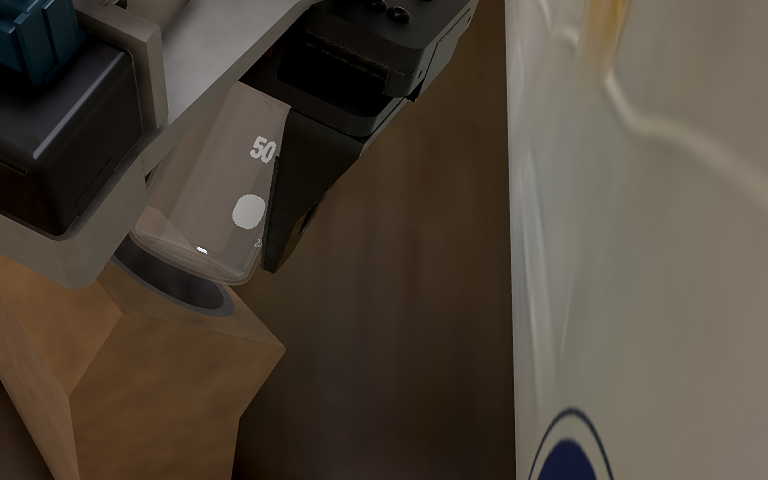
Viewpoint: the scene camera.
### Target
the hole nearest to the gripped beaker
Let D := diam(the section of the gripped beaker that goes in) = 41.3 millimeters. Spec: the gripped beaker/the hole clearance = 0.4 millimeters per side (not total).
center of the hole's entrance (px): [166, 268]
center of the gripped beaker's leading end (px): [185, 261]
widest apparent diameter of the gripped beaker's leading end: 126 px
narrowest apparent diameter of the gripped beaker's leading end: 20 px
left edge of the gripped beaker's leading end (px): [127, 236]
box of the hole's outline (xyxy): [105, 230, 223, 309]
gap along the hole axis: 5.7 mm
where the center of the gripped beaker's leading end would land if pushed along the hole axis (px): [175, 276]
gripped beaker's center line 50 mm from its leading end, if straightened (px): [272, 128]

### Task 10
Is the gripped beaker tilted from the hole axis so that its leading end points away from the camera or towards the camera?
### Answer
towards

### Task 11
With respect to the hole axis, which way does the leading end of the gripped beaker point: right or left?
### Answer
right

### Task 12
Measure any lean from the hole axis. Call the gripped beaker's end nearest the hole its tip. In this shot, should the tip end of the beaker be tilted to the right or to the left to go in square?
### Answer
It should be tilted to the left.
